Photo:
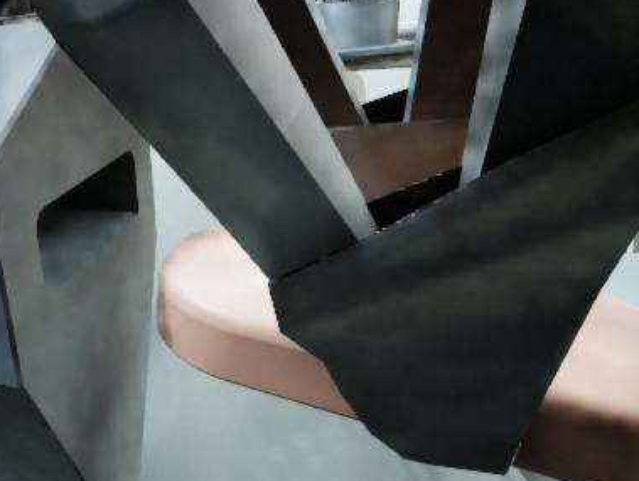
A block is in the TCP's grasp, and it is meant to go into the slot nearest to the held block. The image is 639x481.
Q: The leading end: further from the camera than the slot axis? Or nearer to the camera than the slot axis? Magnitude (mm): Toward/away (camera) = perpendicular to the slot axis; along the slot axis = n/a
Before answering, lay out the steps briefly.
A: Leading end at (166, 273), slot at (96, 213)
Gap along the axis ≈ 12.0 mm
Pushed straight in, it lands at (102, 265)
Its miss has a component of 10.8 px further from the camera
Scale that way ≈ 2.52 px/mm
Offset = 10.8 / 2.52 = 4.3 mm
Answer: further, 4.3 mm

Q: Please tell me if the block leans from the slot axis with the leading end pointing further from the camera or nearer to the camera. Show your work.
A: If it were straight, the block would be seen about 71° from end-on
It's seen about 75° from end-on
Its rear end leans 75 - 71 = 4° further from the camera, so its leading end points nearer to the camera
Answer: nearer

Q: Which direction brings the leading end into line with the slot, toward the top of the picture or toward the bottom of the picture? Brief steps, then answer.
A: Leading end at (166, 273), slot at (96, 213)
Gap along the axis ≈ 12.0 mm
Pushed straight in, it lands at (102, 265)
Its miss has a component of 51.7 px toward the bottom of the picture
Scale that way ≈ 5.77 px/mm
Offset = 51.7 / 5.77 = 9.0 mm
Answer: up

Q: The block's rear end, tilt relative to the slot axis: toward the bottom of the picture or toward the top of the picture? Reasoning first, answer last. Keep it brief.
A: Leading end at (166, 273)
50 mm back along its center line: (528, 356)
If it were straight, that would be at (539, 316)
The difference has a component of 42.1 px toward the bottom of the picture
At about 7.82 px/mm, that's 42.1 / 7.82 = 5.4 mm
Its rear end leans asin(5.4 / 50) = 6° that way, so its leading end points toward the top of the picture
Answer: down

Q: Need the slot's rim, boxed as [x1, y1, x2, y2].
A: [33, 147, 138, 300]

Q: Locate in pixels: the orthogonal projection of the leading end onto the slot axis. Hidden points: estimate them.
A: (162, 217)
